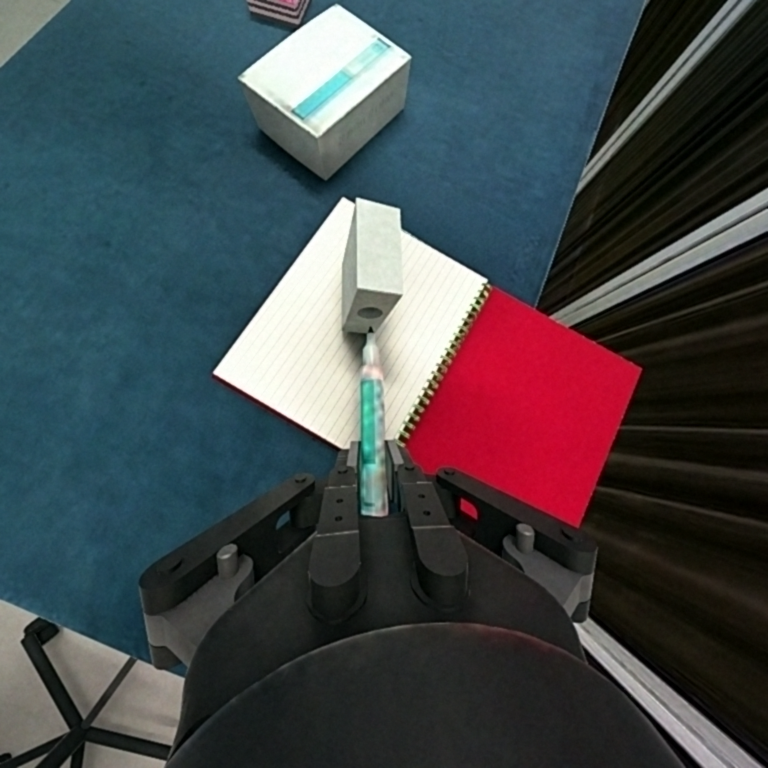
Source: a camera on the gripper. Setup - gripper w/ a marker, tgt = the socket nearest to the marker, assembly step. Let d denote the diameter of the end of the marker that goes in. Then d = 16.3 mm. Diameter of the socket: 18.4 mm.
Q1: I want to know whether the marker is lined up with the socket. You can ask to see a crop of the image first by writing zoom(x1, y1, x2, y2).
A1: zoom(300, 270, 440, 410)
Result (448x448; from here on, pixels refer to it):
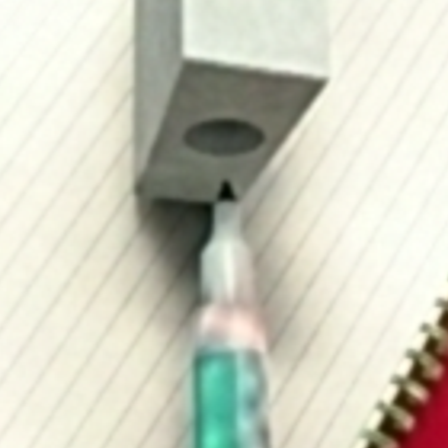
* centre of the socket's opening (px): [224, 138]
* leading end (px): [226, 181]
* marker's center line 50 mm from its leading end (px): [230, 391]
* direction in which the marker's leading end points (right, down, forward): [-0.03, -0.98, 0.21]

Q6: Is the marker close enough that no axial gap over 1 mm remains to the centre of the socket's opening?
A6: no
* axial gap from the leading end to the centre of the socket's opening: 6.9 mm
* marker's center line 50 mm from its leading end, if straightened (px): [230, 393]
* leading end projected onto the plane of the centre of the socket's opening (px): [225, 154]

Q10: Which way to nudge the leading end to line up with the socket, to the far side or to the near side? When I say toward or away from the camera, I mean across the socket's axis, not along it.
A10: near side

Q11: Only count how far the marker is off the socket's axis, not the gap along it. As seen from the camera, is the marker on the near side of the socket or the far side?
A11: far
